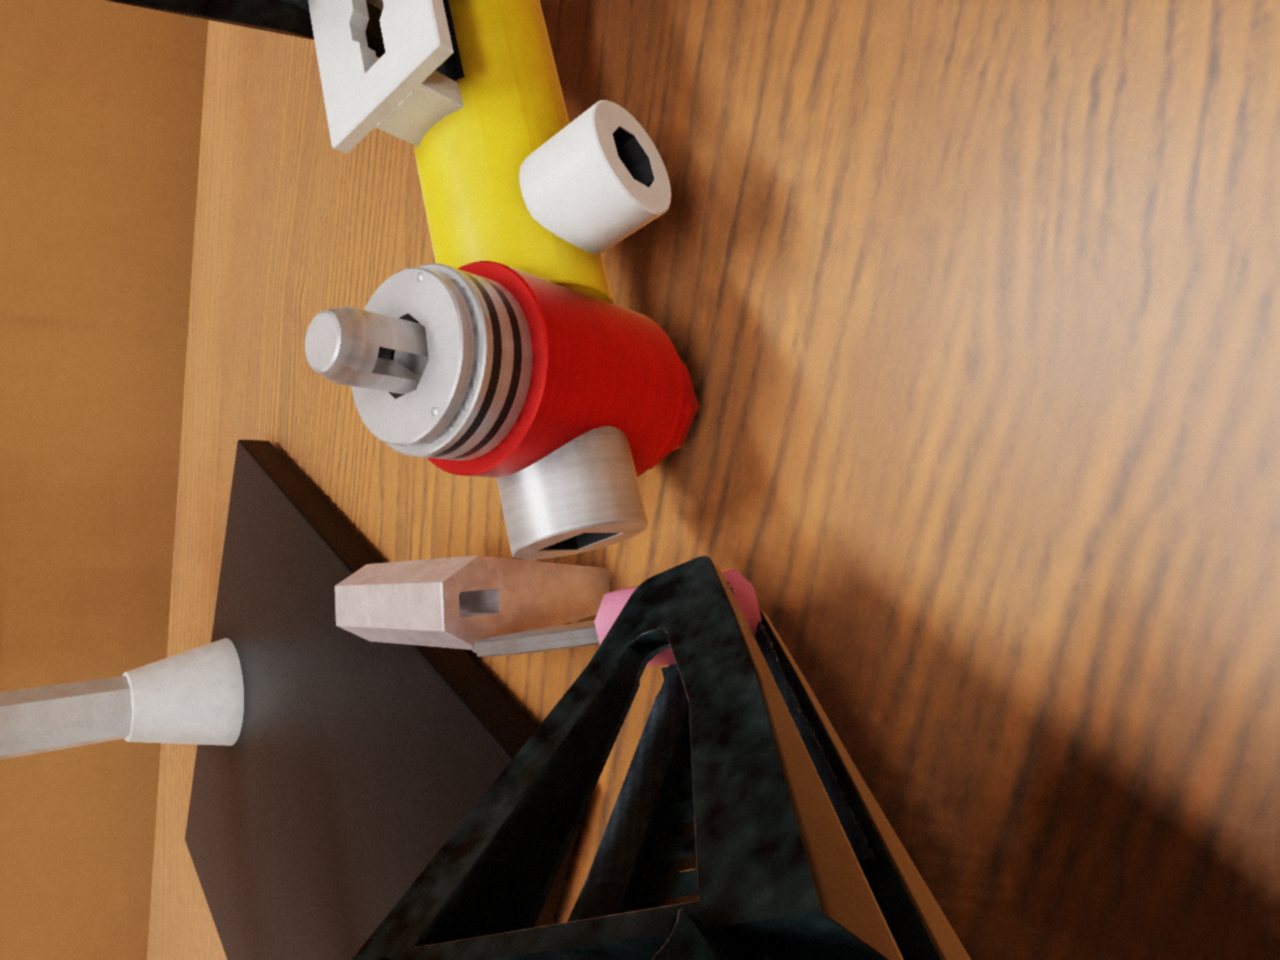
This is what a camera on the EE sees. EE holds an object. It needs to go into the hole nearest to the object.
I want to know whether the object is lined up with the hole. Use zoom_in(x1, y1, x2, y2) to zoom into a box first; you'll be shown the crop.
zoom_in(400, 540, 610, 750)
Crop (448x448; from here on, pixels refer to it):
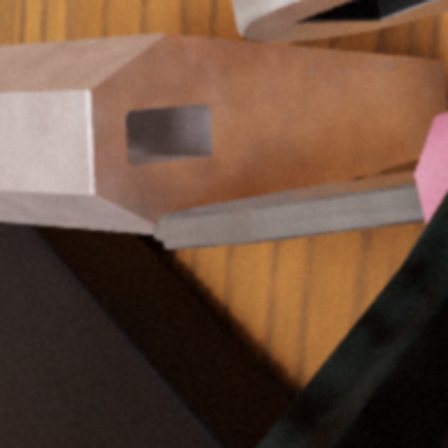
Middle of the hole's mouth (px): (169, 134)
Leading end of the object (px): (156, 232)
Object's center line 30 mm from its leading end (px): (393, 199)
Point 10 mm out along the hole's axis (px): (231, 134)
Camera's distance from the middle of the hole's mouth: 16.0 cm

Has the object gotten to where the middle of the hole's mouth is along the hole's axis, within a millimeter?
Yes
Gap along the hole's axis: 0 mm
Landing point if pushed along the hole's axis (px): (155, 232)

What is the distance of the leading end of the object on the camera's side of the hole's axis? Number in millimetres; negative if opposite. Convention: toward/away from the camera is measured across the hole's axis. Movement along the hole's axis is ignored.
1

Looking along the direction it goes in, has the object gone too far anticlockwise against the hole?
Yes

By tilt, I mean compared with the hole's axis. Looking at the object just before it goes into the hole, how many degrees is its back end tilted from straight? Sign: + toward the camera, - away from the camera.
-6°

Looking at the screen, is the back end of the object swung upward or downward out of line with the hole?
upward

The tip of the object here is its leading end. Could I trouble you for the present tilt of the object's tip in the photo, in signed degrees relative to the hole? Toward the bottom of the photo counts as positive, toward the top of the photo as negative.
+7°
